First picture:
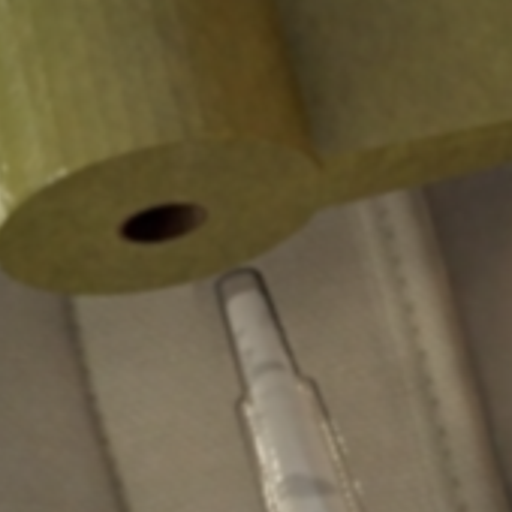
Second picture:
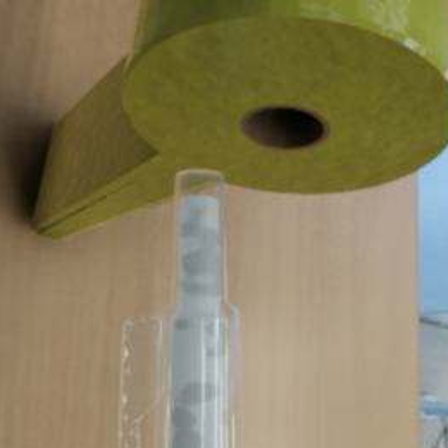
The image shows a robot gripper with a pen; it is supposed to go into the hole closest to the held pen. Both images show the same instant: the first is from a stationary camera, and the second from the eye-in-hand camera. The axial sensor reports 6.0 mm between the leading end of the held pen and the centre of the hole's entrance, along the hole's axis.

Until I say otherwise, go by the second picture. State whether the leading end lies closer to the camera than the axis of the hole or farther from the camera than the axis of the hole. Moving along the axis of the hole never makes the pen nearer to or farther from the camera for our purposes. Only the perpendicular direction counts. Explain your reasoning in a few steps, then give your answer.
The second picture: leading end at (199, 173), hole at (284, 129)
The first picture: leading end at (237, 280), hole at (162, 223)
Let g be the gap along the axis, d the offset away from the second picture's camera, and s the offset to the right in the second picture
s ≈ -9.1 mm
In the second picture it looks 5.8 mm out along the axis: 0.87 g + 0.49 d + 0.04 s = 5.8
In the first picture it looks 6.8 mm across the axis (right is positive): 0.81 d - 0.59 s = 6.8
Solving: g = 6.1 mm, d = 1.8 mm
=> farther

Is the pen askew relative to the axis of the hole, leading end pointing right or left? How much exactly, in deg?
left, 8°

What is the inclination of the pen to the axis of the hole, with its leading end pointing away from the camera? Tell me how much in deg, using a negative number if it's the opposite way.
-9
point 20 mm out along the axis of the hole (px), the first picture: (202, 391)
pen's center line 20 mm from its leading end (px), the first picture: (285, 429)
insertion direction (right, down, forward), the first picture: [-0.24, -0.92, 0.30]
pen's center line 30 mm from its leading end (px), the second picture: (199, 436)
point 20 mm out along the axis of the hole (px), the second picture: (265, 296)
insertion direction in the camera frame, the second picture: [0.13, -0.96, 0.24]
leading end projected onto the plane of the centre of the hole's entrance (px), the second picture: (206, 126)
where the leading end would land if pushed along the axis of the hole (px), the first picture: (225, 232)

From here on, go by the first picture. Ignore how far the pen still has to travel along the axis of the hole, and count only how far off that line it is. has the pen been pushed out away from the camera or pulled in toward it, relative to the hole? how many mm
pushed out away from the camera, 6.4 mm

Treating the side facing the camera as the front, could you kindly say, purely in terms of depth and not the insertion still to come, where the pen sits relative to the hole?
Behind it
